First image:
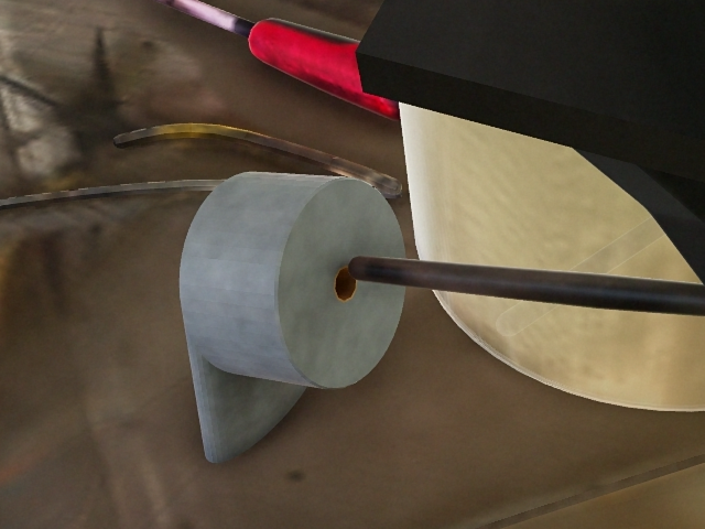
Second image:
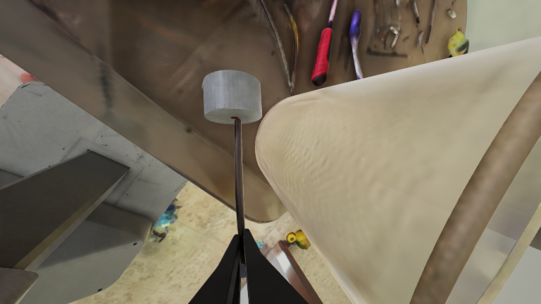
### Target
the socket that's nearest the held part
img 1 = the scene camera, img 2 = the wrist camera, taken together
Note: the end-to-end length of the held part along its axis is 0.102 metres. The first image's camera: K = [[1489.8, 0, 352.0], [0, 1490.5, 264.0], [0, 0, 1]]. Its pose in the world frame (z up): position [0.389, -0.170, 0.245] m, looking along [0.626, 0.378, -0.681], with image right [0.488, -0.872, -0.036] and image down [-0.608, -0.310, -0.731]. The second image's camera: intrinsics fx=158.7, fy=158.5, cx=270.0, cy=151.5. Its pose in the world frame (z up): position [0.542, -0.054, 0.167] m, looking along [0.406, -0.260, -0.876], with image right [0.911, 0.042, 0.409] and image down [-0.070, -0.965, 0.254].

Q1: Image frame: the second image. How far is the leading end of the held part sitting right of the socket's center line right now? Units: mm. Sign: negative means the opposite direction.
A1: 2.4
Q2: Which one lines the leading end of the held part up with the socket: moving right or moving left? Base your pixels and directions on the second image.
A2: Left
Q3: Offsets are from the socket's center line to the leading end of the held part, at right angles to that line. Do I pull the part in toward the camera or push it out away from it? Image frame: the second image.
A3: Push it out away from the camera, 2.3 mm.
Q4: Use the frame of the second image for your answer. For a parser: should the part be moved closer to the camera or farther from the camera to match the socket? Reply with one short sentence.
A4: It should be moved farther from the camera.
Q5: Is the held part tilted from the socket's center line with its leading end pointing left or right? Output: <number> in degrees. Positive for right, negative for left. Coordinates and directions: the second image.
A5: 0
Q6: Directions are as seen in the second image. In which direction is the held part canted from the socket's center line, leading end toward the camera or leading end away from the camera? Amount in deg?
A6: 1 degree away
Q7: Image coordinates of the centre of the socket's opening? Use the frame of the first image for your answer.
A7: (345, 283)
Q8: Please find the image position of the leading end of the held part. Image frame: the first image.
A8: (350, 267)
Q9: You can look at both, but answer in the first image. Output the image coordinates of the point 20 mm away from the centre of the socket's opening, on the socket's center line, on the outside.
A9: (430, 293)
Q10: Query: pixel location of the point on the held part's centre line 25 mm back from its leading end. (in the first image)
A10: (457, 276)
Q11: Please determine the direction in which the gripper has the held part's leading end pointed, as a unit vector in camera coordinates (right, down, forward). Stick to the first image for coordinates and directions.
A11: [-0.78, -0.07, 0.62]
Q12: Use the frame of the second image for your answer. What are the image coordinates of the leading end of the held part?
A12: (237, 118)
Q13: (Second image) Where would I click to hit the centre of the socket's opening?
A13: (234, 117)
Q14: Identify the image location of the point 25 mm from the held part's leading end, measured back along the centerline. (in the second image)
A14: (239, 152)
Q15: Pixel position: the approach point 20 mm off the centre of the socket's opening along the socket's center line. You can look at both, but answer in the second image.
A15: (235, 144)
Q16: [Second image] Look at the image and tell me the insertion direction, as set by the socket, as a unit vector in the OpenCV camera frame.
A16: [-0.05, -1.00, 0.06]
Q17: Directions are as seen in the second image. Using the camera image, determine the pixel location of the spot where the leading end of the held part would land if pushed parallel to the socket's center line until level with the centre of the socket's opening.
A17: (237, 116)
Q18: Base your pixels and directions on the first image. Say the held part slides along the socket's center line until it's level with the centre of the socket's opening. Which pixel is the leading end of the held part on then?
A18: (346, 266)
